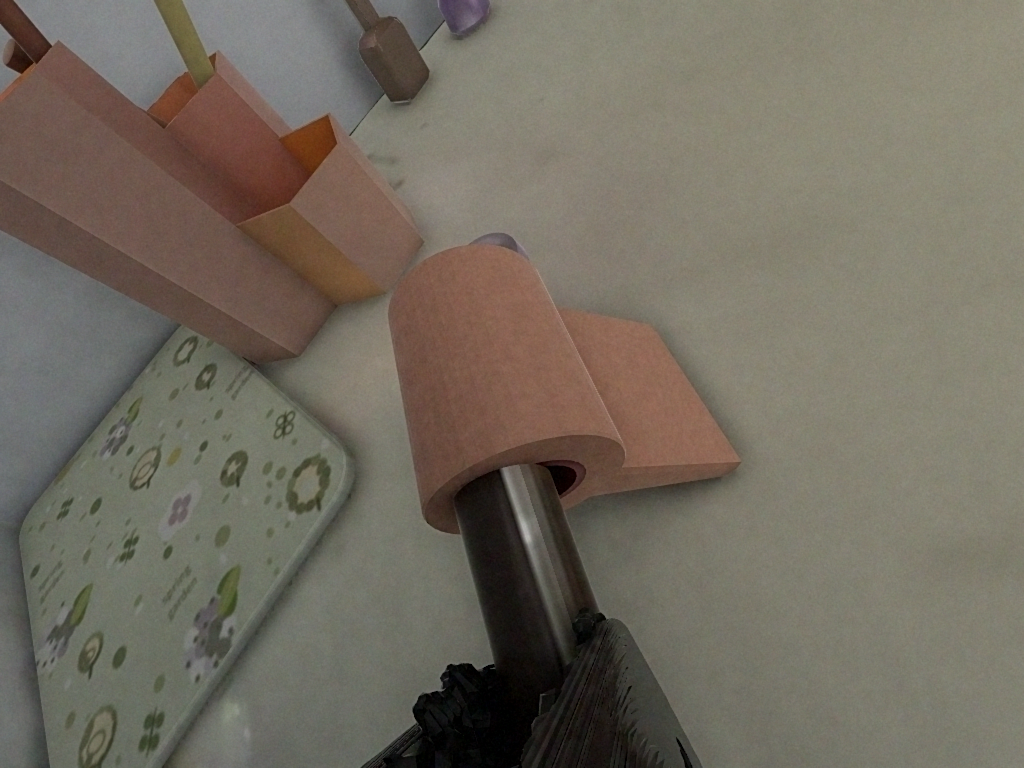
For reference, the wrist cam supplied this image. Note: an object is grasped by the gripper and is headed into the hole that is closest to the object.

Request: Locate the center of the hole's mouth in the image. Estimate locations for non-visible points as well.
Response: (528, 491)
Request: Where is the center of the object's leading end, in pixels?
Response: (502, 490)
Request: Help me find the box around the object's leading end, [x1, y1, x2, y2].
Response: [453, 464, 550, 513]
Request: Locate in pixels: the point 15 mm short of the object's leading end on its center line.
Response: (530, 579)
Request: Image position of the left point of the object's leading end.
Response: (454, 506)
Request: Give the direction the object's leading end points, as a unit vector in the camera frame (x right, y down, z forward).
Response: [-0.29, -0.77, 0.57]
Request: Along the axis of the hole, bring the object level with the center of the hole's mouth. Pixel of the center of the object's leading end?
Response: (502, 488)
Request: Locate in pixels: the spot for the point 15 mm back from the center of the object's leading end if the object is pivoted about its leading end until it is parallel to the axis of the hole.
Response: (529, 579)
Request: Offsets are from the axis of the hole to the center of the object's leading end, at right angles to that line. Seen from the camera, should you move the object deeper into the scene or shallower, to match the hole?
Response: Deeper
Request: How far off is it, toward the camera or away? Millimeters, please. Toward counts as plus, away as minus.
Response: +5.1 mm
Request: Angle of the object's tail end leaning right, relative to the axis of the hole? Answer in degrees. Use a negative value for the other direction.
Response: 1
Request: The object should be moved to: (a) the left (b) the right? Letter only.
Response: b
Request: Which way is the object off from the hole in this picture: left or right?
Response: left
